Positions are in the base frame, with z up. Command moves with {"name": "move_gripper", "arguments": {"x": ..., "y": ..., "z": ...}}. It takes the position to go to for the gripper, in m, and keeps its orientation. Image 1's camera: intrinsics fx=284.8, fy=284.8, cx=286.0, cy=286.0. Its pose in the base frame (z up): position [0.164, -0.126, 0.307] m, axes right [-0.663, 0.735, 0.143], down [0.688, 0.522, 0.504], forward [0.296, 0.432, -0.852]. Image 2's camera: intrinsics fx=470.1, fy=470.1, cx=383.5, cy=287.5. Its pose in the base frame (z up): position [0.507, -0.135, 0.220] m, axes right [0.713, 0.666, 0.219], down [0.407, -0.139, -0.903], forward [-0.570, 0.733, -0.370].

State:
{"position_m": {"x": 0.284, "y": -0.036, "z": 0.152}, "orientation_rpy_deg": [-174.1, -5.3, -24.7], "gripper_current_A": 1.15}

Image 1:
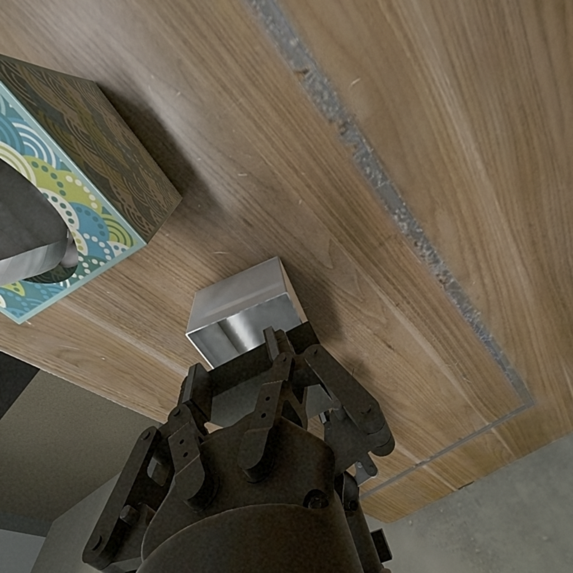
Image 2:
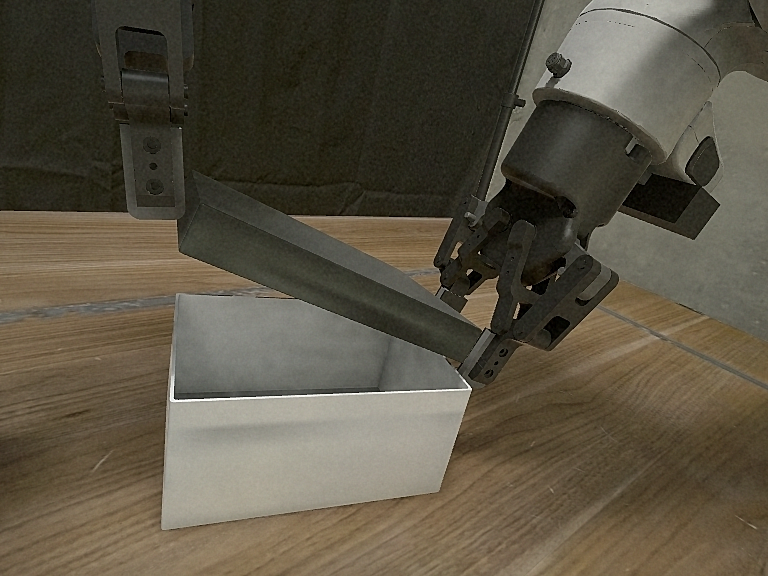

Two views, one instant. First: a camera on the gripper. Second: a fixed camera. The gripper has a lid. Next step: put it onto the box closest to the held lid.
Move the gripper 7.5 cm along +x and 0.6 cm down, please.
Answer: {"name": "move_gripper", "arguments": {"x": 0.359, "y": -0.036, "z": 0.146}}
